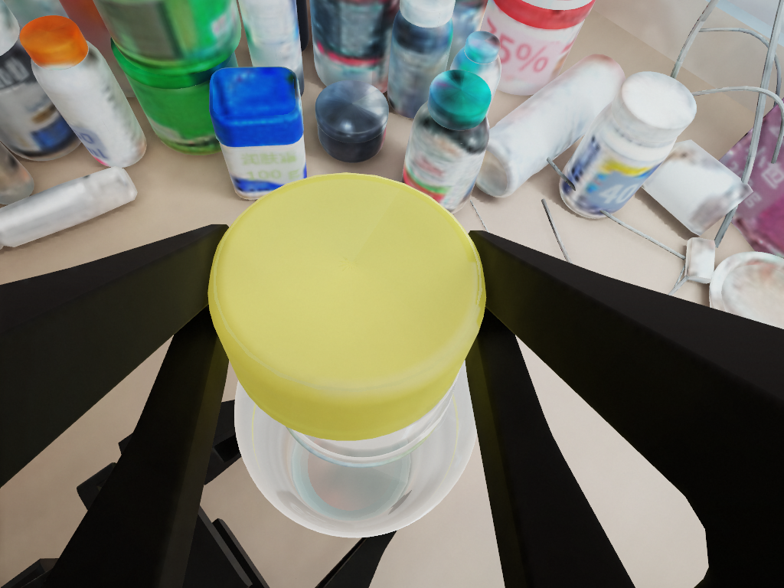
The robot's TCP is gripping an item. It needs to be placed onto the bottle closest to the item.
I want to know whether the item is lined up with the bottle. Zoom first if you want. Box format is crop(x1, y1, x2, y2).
crop(130, 120, 560, 550)
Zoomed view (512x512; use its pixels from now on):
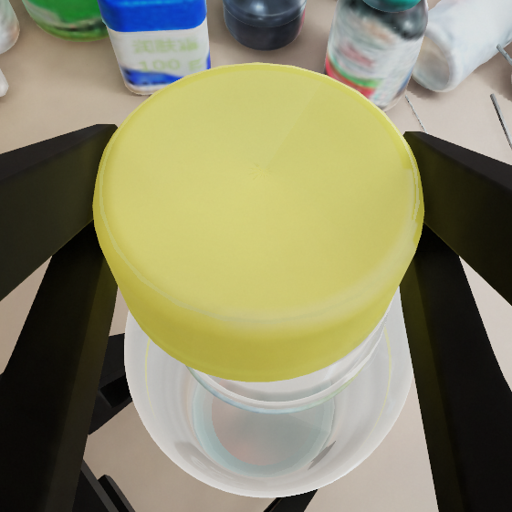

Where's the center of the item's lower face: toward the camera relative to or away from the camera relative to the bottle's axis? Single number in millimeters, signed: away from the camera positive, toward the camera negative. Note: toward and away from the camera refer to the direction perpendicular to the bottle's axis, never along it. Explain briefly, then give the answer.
Lower end at (261, 244), bottle at (282, 255)
Gap along the axis ≈ 4.4 mm
Pushed straight on, it lands at (261, 254)
Its miss has a component of 0.3 px toward the camera
Scale that way ≈ 6.0 px/mm
Offset = 0.3 / 6.0 = 0.0 mm
Final answer: 0.0

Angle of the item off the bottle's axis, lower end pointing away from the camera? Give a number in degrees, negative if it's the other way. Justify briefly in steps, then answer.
Lower end at (261, 244)
10 mm back along its center line: (262, 208)
If it were straight, that would be at (261, 217)
The difference has a component of 9.9 px away from the camera
At about 6.77 px/mm, that's 9.9 / 6.77 = 1.5 mm
Its top leans asin(1.5 / 10) = 9° that way, so its lower end points toward the camera
Final answer: -9

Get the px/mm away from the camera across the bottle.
6.0

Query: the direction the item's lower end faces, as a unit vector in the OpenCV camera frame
[-0.09, 0.55, 0.83]
